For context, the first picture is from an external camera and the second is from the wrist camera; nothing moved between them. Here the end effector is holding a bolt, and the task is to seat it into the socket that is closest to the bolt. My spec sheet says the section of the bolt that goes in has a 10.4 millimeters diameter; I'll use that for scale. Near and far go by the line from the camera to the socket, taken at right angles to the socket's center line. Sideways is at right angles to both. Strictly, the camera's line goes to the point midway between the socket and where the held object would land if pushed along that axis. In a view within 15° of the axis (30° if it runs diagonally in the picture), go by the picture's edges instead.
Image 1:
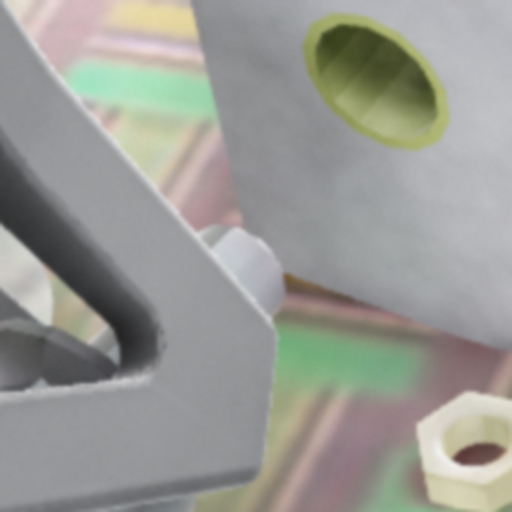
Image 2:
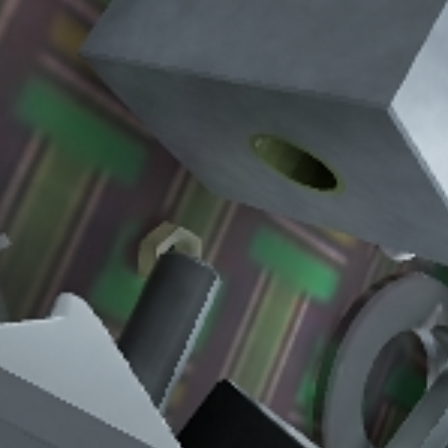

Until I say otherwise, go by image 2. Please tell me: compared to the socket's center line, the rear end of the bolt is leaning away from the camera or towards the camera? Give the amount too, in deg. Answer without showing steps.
4° towards
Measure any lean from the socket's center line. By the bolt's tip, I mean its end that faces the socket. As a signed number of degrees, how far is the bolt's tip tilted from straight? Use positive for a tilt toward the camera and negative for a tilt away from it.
-4°
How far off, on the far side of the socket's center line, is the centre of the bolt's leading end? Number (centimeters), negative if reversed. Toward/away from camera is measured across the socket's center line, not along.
+0.2
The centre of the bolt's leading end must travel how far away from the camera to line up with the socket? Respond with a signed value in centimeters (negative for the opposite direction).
-0.2
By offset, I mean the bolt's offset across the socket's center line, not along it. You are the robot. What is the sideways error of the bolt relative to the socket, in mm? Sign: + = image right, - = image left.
-6 mm
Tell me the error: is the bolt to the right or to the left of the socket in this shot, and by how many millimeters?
To the left, 6 millimeters
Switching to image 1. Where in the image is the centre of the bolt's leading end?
(247, 263)
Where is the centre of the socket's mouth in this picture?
(375, 83)
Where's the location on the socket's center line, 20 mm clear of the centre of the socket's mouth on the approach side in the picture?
(264, 217)
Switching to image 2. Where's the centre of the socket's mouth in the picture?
(296, 164)
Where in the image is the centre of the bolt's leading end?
(192, 263)
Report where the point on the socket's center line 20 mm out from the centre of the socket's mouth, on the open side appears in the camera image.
(233, 275)
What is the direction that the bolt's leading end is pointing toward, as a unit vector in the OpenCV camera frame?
[0.42, -0.82, 0.39]
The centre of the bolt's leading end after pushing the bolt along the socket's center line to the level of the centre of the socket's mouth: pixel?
(259, 149)
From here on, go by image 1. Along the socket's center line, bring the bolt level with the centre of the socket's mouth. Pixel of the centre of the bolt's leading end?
(363, 122)
